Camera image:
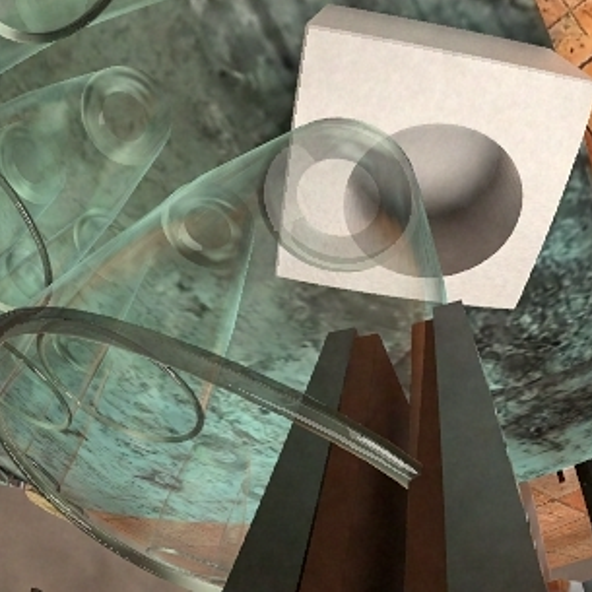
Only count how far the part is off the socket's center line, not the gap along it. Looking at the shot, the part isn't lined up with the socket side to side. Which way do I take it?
Right
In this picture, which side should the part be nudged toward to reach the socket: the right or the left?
It should be nudged toward the right.
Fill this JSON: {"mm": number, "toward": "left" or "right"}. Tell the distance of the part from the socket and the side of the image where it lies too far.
{"mm": 29, "toward": "left"}
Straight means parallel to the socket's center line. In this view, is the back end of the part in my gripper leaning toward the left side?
Yes
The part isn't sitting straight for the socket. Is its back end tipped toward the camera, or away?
Toward
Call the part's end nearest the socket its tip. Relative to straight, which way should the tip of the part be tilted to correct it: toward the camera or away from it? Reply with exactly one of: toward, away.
toward
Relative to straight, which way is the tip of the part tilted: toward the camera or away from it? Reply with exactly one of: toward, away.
away
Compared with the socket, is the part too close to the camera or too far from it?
Too close
